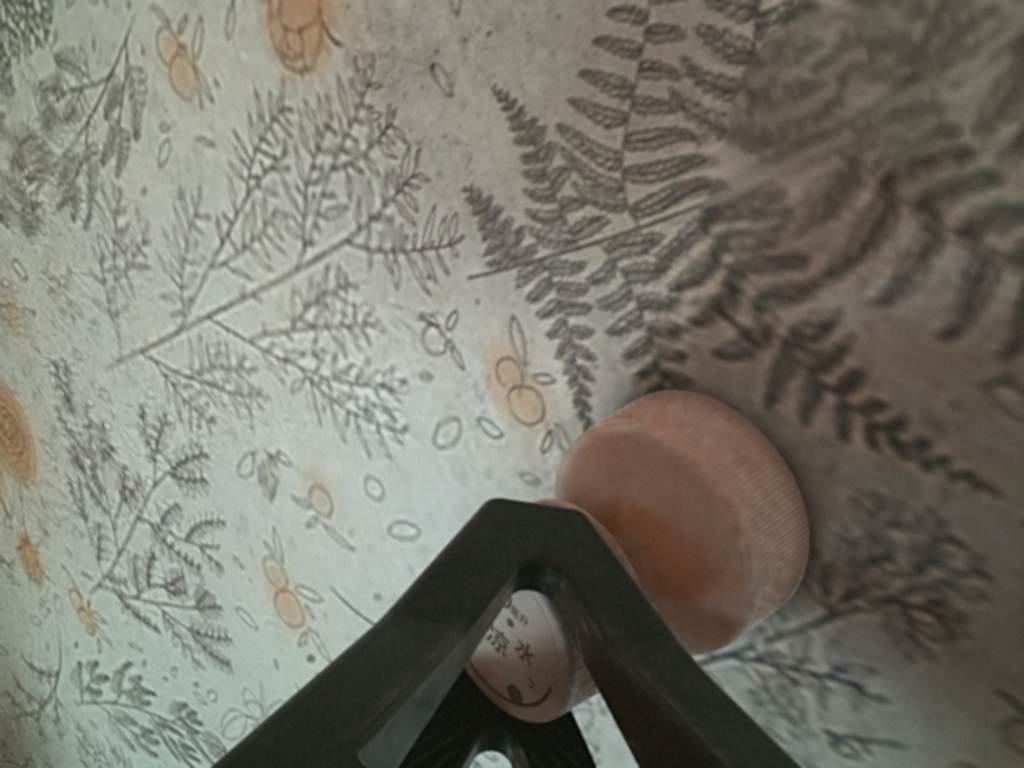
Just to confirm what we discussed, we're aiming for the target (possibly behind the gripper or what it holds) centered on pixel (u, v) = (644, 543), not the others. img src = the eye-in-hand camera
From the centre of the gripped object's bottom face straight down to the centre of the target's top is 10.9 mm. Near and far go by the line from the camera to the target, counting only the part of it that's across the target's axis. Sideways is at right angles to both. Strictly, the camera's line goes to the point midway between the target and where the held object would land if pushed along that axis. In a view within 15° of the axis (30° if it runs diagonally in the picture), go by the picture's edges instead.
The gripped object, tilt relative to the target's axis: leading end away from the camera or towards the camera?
Towards

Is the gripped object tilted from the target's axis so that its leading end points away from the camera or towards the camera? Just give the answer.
Towards

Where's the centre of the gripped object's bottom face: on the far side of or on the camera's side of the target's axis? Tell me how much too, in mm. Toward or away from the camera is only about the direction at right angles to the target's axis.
6.7 mm to the far side

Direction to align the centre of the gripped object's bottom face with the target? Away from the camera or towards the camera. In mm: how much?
6.7 mm towards
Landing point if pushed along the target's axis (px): (619, 559)
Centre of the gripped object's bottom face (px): (574, 589)
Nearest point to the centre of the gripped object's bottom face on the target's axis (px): (599, 574)

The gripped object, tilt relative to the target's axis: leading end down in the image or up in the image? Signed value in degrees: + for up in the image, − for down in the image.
-3

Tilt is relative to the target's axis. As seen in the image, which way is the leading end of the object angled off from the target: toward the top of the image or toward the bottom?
bottom
